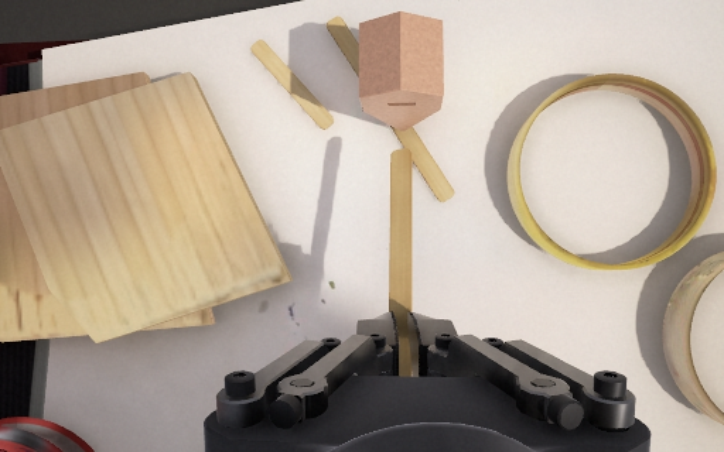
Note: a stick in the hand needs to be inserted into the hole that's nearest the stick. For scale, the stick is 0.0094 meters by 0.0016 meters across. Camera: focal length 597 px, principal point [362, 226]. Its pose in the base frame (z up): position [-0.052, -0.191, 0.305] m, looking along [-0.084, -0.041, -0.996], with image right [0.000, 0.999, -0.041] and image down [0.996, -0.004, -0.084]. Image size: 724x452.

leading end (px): [401, 149]
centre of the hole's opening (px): [401, 104]
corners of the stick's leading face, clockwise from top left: [391, 150], [410, 147], [411, 148], [392, 151]
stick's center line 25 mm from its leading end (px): [401, 205]
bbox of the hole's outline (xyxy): [387, 102, 415, 105]
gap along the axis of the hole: 20 mm
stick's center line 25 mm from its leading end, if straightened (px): [401, 207]
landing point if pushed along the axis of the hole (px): [401, 104]
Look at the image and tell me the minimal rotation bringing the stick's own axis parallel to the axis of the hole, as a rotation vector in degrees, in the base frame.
[0, 10, 1]
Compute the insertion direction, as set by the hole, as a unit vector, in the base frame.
[-1.00, 0.00, 0.00]
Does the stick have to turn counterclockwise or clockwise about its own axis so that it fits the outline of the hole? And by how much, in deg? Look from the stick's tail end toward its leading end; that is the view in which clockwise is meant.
Unclear from this view: probably between 24° clockwise and 6° counterclockwise. A closer look or another angle would help.
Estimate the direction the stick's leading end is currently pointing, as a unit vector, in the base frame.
[-0.98, 0.02, -0.18]
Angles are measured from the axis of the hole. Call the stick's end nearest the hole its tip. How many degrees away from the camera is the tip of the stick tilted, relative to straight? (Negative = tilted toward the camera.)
10°
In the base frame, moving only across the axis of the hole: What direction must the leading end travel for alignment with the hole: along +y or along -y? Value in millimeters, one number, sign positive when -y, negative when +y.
0
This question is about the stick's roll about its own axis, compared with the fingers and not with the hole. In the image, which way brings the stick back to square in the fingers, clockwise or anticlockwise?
clockwise
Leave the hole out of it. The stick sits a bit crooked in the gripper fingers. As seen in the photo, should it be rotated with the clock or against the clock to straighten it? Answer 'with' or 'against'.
with
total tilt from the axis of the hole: 10°
